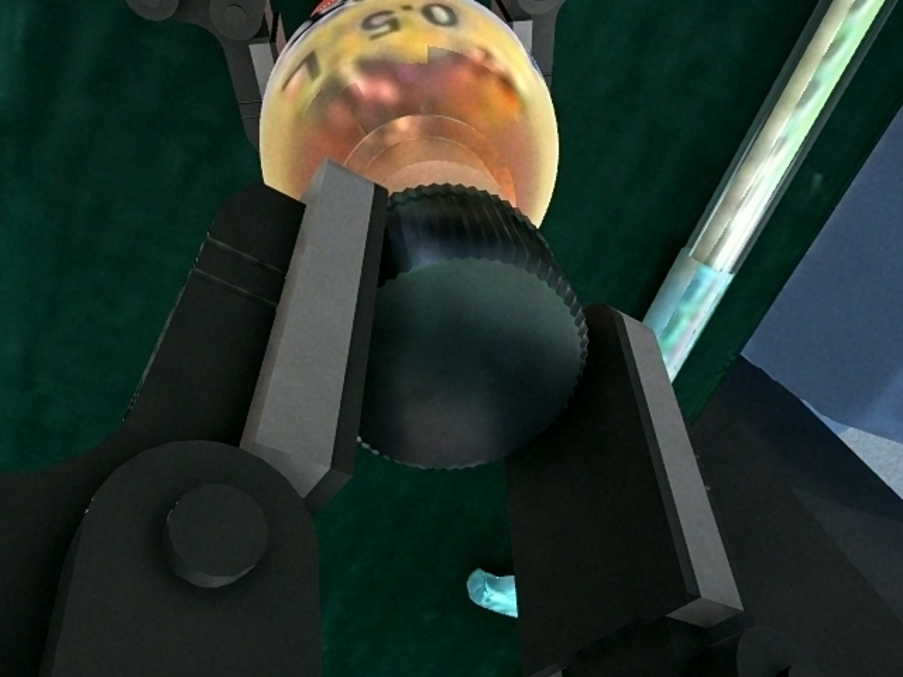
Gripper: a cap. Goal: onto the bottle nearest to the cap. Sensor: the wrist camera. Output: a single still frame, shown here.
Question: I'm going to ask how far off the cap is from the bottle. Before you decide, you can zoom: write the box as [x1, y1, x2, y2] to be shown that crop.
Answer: [200, 40, 630, 470]
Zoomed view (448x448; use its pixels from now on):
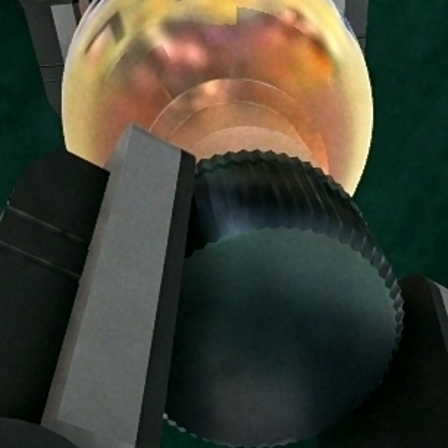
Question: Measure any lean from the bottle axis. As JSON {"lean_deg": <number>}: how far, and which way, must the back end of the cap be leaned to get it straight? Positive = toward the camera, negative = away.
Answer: {"lean_deg": 3.1}
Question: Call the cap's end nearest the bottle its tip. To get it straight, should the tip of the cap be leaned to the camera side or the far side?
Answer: Lean it 3.1° to the far side.
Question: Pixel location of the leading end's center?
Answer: [247, 269]
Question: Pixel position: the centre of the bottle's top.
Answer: [246, 213]
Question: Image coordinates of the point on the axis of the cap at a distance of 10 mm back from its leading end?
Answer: [259, 311]
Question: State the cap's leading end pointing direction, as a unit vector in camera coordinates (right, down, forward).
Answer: [-0.14, -0.51, 0.85]
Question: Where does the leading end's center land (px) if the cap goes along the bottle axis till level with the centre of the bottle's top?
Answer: [234, 216]
